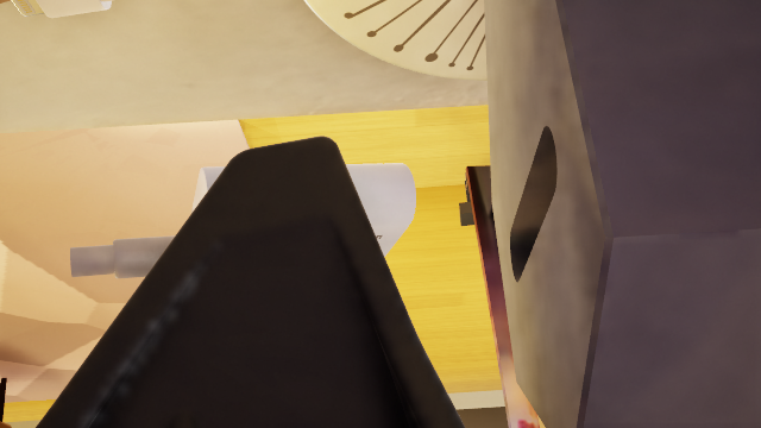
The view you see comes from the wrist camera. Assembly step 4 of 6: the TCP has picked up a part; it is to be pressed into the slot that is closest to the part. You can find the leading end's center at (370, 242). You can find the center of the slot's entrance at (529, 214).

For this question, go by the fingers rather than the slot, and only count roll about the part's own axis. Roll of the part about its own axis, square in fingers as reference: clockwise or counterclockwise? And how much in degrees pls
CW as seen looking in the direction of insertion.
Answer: 0°
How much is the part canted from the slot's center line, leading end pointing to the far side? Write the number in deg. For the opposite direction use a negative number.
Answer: +22
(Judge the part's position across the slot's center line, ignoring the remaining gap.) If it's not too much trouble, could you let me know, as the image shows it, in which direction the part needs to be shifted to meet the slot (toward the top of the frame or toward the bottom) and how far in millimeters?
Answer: Toward the top of the frame, 3 mm
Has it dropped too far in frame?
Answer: Yes
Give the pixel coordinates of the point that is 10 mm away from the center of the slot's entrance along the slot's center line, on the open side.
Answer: (461, 218)
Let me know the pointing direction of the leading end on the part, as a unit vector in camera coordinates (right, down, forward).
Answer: [0.93, -0.04, 0.37]
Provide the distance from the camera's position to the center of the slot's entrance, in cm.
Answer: 10.7 cm
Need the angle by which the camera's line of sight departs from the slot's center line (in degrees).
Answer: 78°
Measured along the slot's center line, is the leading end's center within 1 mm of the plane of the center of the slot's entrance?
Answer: no
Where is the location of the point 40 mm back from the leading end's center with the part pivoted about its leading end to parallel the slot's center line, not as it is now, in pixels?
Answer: (103, 258)
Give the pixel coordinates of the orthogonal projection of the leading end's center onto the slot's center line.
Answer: (368, 223)
